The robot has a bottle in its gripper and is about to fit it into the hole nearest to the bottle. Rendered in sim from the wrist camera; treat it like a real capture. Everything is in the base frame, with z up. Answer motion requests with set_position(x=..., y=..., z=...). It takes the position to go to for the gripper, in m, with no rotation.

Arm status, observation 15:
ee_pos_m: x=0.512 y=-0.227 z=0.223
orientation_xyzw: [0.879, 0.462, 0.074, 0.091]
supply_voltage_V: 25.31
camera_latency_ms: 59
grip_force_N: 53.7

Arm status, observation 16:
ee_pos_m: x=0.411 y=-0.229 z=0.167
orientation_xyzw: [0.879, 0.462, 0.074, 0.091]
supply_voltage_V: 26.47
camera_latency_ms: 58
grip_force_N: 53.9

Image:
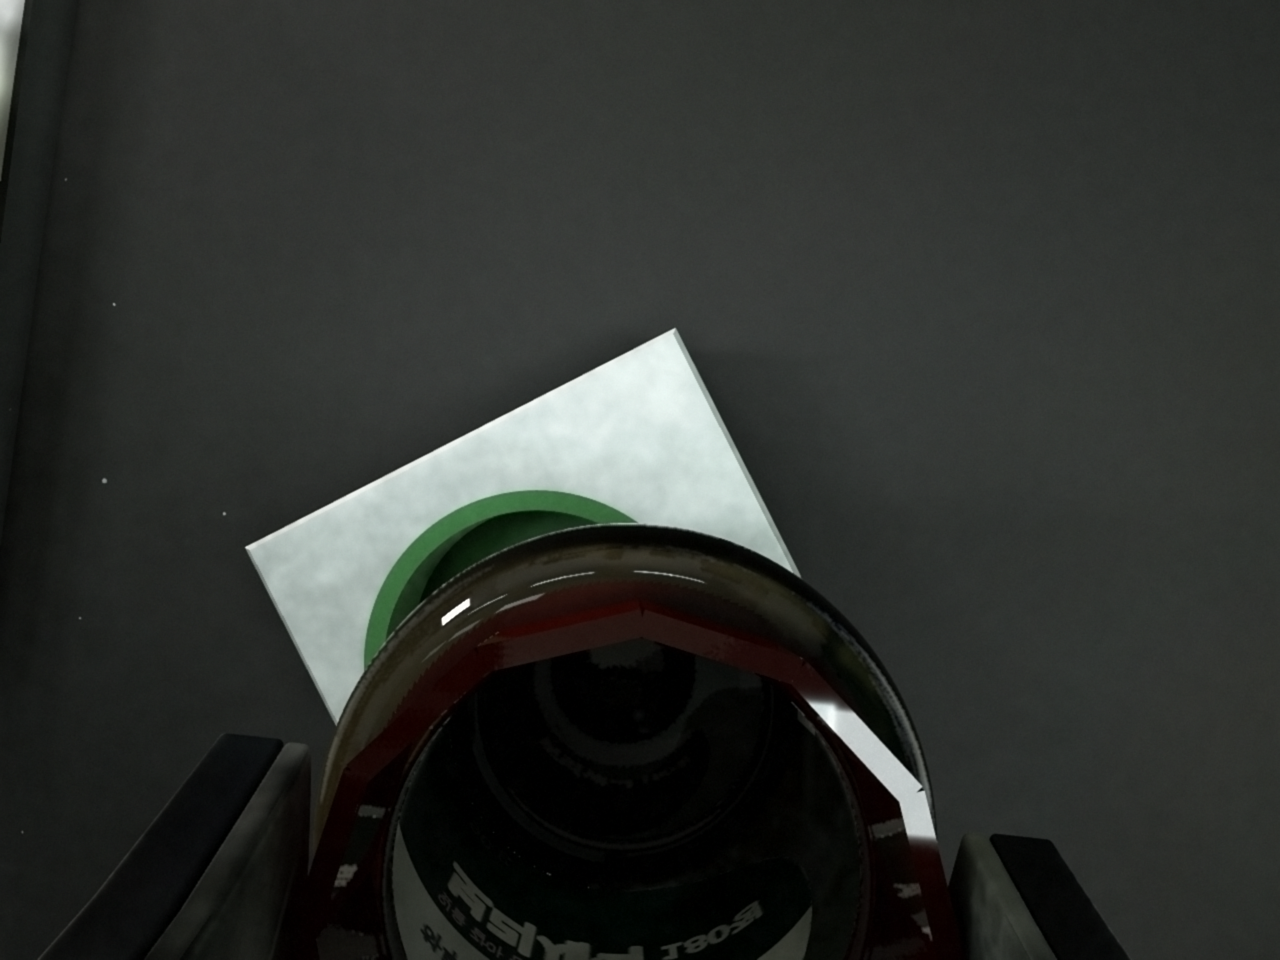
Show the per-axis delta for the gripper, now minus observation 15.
x=-0.101 y=-0.002 z=-0.056

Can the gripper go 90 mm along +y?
set_position(x=0.411, y=-0.139, z=0.167)
